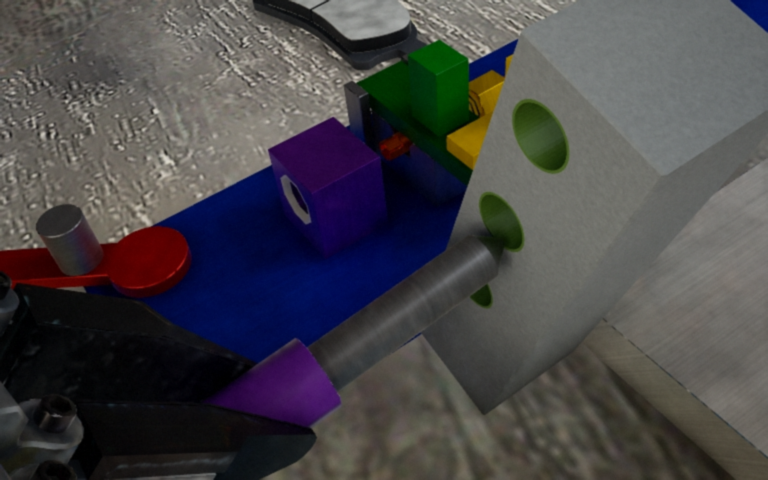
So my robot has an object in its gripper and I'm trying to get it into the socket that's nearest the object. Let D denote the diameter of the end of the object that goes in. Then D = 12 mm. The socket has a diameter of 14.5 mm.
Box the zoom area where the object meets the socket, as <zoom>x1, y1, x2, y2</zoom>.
<zoom>370, 180, 580, 390</zoom>
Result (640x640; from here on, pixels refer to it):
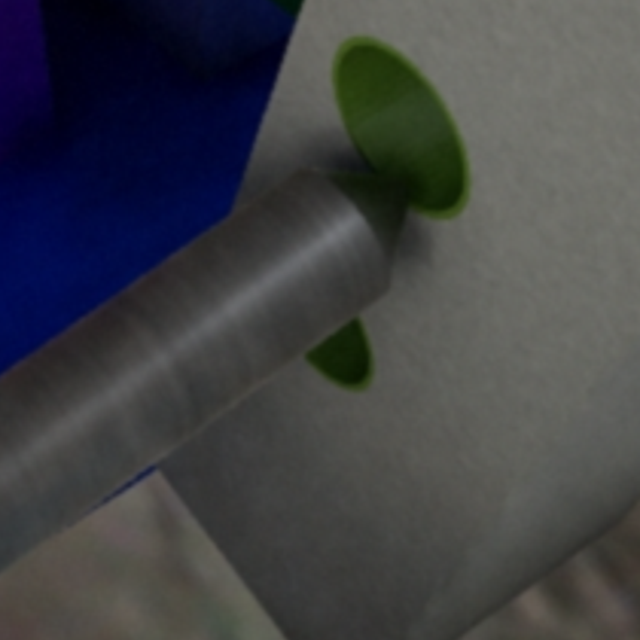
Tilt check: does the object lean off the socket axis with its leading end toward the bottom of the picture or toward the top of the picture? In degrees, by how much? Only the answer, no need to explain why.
3° up
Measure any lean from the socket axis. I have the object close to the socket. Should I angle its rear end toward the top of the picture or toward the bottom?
Top
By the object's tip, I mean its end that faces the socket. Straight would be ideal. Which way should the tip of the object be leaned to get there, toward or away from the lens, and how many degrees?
Away from the lens, 5°
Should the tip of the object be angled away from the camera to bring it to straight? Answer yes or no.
yes
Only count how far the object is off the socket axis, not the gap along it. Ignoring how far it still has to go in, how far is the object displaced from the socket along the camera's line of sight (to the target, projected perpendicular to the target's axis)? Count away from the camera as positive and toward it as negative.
+4.1 mm
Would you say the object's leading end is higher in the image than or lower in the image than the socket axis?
lower
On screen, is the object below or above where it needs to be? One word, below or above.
below
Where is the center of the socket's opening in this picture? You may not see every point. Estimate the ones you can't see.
[399, 128]
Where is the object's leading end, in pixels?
[402, 187]
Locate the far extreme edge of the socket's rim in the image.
[363, 152]
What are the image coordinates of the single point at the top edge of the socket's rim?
[349, 48]
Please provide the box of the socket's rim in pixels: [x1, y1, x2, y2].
[337, 44, 464, 211]
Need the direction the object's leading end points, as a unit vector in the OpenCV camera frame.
[0.80, -0.54, 0.26]
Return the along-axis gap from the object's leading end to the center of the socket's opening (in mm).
0.4
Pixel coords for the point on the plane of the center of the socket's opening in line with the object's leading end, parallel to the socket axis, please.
[405, 185]
